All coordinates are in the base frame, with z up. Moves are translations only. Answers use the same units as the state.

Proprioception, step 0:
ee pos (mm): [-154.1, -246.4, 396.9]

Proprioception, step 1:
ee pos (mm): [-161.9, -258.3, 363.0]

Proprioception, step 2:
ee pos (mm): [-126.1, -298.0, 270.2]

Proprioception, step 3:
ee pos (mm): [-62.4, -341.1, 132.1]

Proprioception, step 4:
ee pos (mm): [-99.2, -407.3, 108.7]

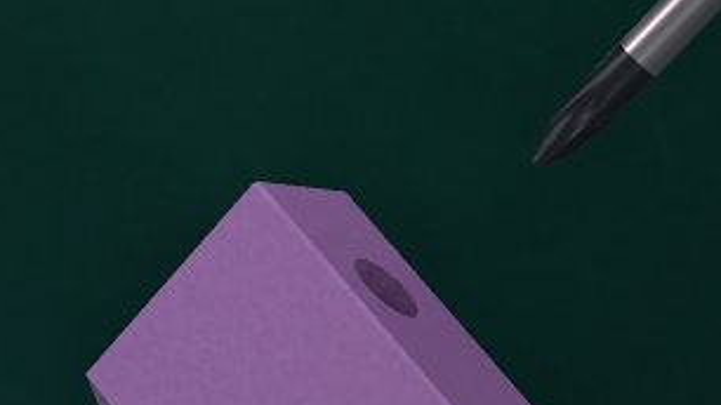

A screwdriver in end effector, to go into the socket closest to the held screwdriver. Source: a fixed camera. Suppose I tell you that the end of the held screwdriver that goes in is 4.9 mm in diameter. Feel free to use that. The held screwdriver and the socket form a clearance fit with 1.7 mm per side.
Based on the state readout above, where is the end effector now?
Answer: [-99.2, -407.3, 108.7]
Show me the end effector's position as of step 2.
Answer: [-126.1, -298.0, 270.2]
